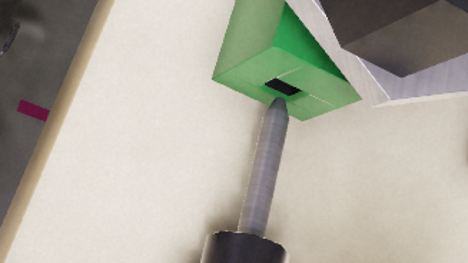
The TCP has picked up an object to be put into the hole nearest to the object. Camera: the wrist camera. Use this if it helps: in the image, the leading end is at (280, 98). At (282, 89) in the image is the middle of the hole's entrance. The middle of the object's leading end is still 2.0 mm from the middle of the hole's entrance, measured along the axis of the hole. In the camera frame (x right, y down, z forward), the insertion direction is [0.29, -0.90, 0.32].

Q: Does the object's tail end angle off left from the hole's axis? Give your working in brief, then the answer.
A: Leading end at (280, 98)
30 mm back along its center line: (247, 248)
If it were straight, that would be at (236, 247)
The difference has a component of 10.5 px right
At about 5.64 px/mm, that's 10.5 / 5.64 = 1.9 mm
Its tail end leans asin(1.9 / 30) = 4° that way, so its leading end points left
Answer: no
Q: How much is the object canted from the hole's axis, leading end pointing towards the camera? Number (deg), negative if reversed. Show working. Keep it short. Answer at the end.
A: Leading end at (280, 98)
30 mm back along its center line: (247, 248)
If it were straight, that would be at (236, 247)
The difference has a component of 2.0 px closer to the camera
At about 1.17 px/mm, that's 2.0 / 1.17 = 1.7 mm
Its tail end leans asin(1.7 / 30) = 3° that way, so its leading end points farther from the camera
Answer: -3
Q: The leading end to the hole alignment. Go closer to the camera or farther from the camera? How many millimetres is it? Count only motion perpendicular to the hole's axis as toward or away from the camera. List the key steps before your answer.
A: Leading end at (280, 98), hole at (282, 89)
Gap along the axis ≈ 2.0 mm
Pushed straight in, it lands at (283, 89)
Its miss has a component of 0.1 px closer to the camera
Scale that way ≈ 2.03 px/mm
Offset = 0.1 / 2.03 = 0.0 mm
Answer: 0.0 mm
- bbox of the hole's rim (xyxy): [261, 78, 304, 99]
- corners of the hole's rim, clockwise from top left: (261, 86), (276, 78), (304, 91), (288, 99)
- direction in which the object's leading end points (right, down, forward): [0.23, -0.90, 0.37]
